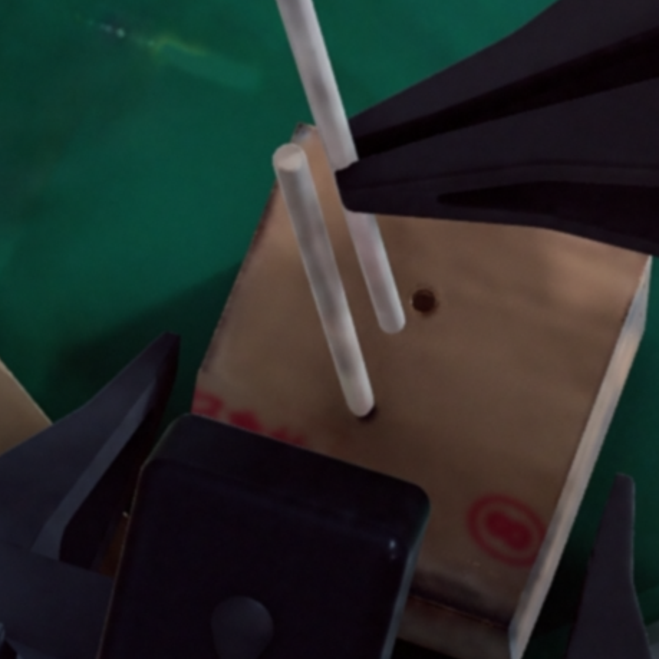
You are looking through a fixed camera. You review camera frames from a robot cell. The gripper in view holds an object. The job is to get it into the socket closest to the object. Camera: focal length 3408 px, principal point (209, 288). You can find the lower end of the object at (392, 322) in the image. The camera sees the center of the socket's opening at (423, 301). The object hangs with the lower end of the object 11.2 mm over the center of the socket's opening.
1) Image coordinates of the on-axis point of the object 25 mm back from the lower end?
(381, 287)
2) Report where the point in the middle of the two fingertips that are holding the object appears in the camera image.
(334, 171)
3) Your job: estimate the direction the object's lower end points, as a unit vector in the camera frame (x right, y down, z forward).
[0.13, 0.25, 0.96]
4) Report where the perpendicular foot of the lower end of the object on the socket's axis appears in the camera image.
(423, 285)
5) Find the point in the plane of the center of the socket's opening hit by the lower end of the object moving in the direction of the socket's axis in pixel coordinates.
(392, 337)
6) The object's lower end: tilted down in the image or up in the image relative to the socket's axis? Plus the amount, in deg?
1° up
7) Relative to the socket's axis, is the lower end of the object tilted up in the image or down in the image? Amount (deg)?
1° up
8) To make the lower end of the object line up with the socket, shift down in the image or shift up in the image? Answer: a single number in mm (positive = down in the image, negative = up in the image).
-6.9
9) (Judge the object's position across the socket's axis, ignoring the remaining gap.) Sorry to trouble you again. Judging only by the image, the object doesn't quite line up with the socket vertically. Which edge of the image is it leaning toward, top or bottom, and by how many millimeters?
Bottom, 6.9 mm
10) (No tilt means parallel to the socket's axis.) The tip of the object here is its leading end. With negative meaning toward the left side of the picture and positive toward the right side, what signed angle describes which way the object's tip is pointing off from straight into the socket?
+4°
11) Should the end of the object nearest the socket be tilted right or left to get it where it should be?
left
